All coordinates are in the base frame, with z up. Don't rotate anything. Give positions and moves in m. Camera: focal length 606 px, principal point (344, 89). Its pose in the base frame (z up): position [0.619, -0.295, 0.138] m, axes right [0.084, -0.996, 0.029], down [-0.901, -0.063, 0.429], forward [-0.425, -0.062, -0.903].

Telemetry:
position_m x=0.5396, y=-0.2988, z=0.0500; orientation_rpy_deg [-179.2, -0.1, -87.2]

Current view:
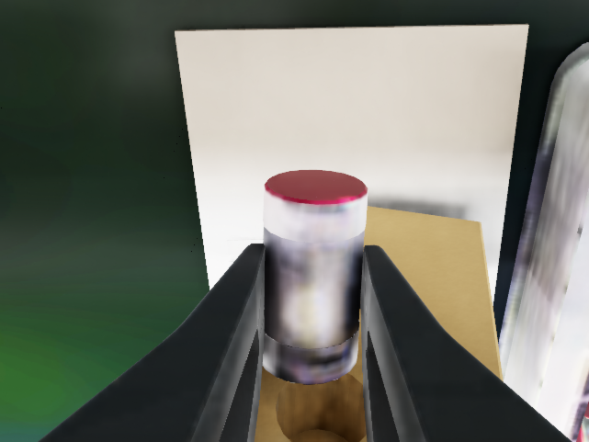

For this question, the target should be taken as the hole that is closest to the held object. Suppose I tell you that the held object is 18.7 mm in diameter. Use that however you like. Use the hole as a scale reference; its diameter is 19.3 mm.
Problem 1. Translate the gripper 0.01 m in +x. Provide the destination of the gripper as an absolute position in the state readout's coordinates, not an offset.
x=0.5496, y=-0.2988, z=0.0500

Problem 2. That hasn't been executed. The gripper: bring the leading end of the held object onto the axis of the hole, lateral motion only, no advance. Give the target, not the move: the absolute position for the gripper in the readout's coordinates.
x=0.5396, y=-0.3029, z=0.0503
